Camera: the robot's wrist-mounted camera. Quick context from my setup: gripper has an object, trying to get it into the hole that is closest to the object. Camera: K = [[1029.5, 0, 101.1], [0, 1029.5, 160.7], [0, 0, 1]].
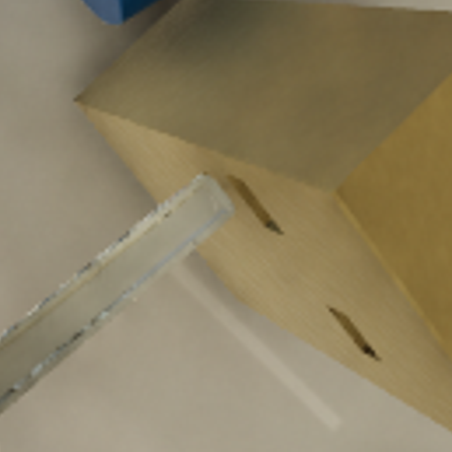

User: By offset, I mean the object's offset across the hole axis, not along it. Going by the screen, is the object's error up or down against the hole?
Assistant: The error is up on the screen.

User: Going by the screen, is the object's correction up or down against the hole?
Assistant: The correction is down on the screen.

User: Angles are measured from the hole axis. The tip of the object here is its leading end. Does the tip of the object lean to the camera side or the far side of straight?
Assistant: It leans to the camera side, by 10°.

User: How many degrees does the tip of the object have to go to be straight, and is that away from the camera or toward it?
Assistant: 10°, away from the camera

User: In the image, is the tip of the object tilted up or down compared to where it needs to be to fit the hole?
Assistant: down
